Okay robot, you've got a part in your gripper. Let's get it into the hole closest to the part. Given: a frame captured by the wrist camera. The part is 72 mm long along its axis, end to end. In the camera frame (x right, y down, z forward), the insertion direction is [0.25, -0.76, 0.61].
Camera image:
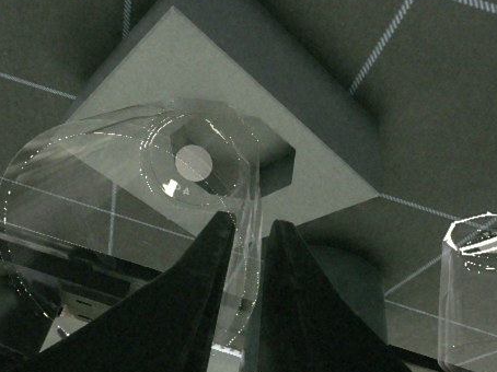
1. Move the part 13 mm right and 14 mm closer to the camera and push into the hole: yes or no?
No. That move goes the wrong way. Swing the part's tail end 7 degrees right and 28 degrees farther from the camera, pivoting on its leading end. Move the part 13 mm right and 14 mm farther from the camera. Then slide it straight in.

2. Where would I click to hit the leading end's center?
x=198, y=157

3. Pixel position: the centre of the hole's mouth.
x=231, y=160

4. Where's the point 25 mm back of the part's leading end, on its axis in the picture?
x=178, y=182

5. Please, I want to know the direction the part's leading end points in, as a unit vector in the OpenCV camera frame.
[0.27, -0.36, 0.89]

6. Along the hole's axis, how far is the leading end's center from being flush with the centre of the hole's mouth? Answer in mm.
16 mm

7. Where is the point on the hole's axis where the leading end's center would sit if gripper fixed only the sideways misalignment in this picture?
x=223, y=189

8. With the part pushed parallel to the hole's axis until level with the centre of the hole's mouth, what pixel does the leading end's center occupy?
x=208, y=128

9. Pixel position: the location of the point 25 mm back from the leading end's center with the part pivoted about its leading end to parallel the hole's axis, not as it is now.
x=181, y=211

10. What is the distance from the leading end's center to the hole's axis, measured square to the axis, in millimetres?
19
